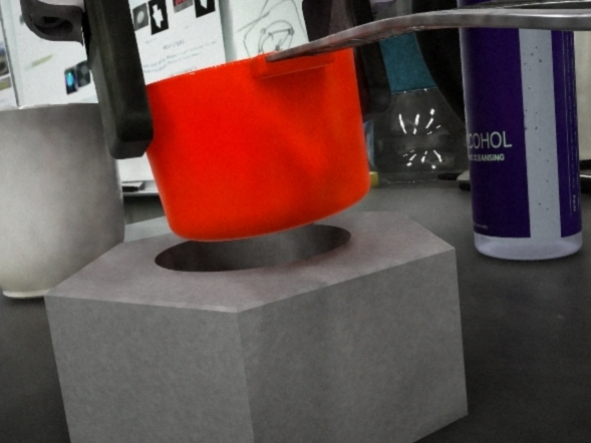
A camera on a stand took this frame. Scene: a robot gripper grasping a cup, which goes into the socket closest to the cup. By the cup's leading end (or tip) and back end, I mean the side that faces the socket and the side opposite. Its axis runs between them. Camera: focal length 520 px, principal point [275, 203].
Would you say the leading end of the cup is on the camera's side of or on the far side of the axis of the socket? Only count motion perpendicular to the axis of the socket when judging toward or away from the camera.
camera's side

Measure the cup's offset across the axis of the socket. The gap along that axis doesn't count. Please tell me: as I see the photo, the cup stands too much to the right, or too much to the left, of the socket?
Too much to the right

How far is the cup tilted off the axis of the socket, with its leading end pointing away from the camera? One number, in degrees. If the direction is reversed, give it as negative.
3

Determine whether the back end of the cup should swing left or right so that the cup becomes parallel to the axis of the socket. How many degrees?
6 degrees right

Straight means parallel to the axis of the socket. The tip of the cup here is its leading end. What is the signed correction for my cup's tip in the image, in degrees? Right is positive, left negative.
-6°
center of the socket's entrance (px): [253, 244]
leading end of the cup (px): [271, 211]
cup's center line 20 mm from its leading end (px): [254, 133]
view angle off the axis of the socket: 78 degrees
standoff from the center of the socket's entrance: 0.0103 m
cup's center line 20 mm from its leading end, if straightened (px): [262, 131]
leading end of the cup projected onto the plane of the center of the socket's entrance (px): [276, 251]
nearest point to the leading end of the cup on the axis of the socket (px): [248, 207]
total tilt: 7 degrees
